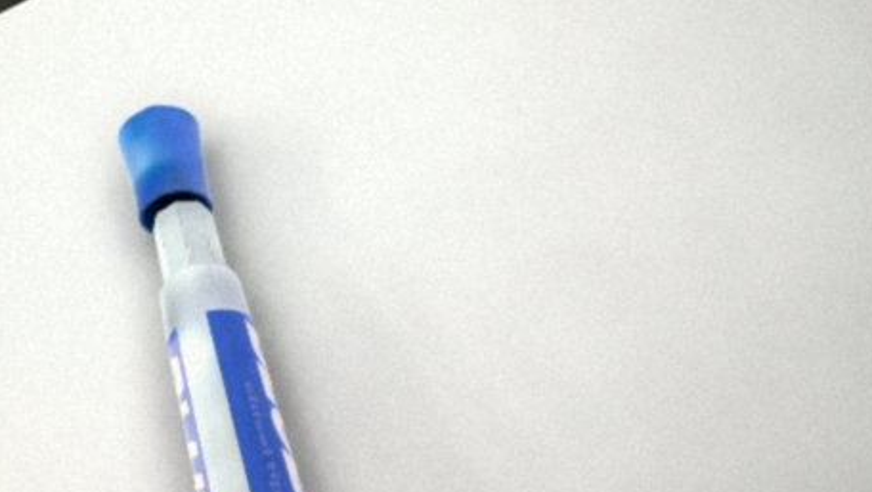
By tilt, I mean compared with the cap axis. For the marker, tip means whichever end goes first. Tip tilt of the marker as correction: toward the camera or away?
As correction, the tip should be tilted 4° toward the camera.

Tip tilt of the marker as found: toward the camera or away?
As found, the tip is tilted 4° away from the camera.

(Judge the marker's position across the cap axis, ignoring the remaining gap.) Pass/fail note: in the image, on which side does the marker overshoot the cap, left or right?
Right

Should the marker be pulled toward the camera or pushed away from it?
pulled
